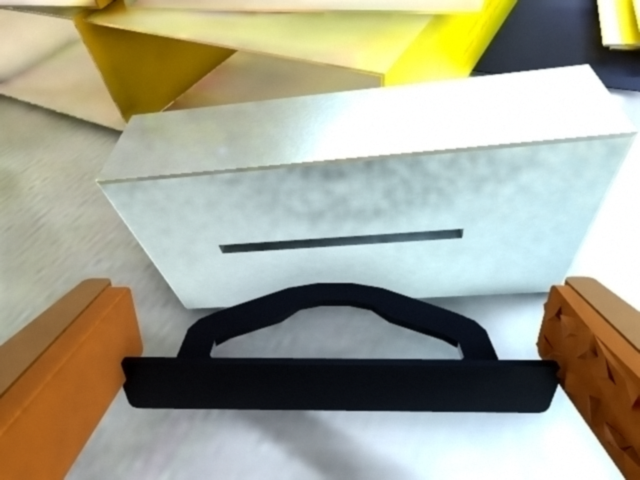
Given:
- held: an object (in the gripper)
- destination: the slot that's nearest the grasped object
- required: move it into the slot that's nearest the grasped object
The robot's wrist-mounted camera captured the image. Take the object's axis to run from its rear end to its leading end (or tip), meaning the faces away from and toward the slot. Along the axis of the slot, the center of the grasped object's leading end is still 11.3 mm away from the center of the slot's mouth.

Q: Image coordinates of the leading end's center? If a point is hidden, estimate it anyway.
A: (335, 285)
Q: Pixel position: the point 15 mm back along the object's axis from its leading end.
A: (335, 341)
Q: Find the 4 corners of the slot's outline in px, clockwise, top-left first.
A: (218, 245), (463, 228), (462, 238), (222, 253)
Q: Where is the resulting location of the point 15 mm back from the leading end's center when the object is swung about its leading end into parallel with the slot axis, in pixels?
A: (334, 358)
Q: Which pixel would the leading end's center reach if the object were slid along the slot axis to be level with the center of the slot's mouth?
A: (335, 241)
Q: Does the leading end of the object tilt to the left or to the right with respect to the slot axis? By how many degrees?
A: 1° left
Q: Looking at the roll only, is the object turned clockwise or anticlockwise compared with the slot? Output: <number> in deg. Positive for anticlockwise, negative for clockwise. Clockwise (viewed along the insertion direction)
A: -7
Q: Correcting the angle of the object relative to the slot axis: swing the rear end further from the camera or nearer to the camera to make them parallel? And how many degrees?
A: 19° further
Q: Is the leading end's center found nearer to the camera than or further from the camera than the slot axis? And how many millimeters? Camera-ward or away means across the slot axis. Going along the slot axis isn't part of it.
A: 0 mm
